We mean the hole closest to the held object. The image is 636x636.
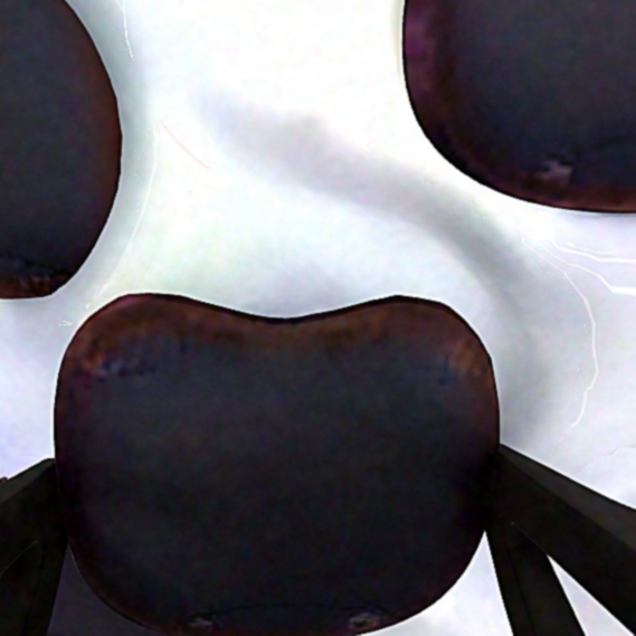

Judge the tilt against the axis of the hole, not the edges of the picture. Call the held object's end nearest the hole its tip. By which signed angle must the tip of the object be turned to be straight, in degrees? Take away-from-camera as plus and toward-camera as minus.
-5°

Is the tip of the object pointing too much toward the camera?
No

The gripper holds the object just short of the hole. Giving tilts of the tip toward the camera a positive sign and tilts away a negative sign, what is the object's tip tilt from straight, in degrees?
-5°

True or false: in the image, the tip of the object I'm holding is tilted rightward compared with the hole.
False

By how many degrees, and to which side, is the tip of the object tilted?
10° to the left

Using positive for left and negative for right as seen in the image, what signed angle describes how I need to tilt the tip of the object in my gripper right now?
-10°

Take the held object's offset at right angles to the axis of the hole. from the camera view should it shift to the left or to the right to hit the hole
to the right
